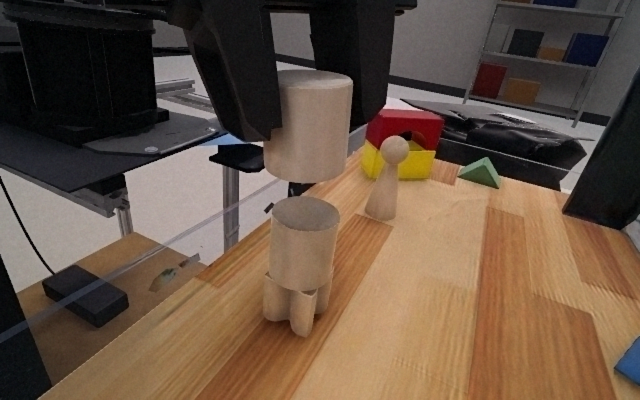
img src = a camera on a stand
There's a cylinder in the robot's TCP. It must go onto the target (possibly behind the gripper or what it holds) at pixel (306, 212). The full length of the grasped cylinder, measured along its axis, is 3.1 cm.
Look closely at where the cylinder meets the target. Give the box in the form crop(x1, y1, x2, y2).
crop(150, 30, 490, 370)
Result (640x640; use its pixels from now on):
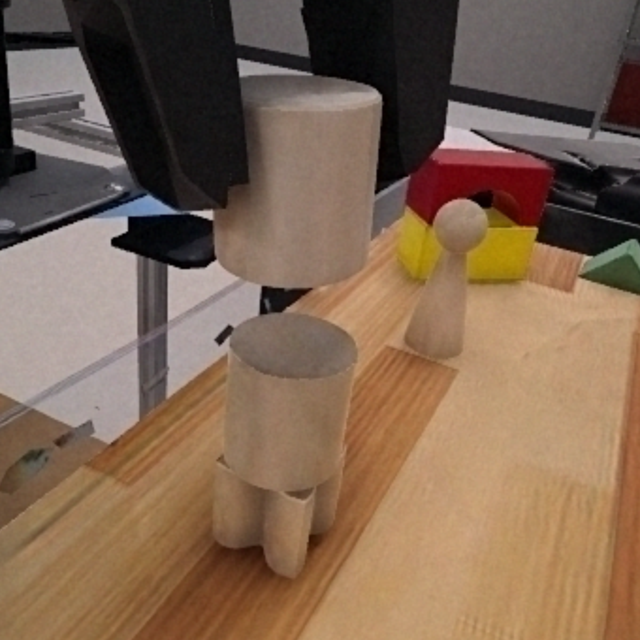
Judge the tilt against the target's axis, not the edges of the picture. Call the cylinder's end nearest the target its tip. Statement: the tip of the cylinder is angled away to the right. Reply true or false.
true
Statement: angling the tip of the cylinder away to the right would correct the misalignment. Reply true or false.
false
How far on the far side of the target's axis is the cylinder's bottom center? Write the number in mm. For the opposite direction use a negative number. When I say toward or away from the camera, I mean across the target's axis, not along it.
-10.0
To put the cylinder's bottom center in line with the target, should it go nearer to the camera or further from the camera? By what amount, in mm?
further, 10.0 mm
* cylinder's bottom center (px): (292, 256)
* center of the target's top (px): (294, 343)
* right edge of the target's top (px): (359, 350)
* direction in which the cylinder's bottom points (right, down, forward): [-0.04, 0.87, 0.49]
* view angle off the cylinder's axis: 65.8°
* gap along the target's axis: 24.7 mm
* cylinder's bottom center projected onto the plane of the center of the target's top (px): (280, 366)
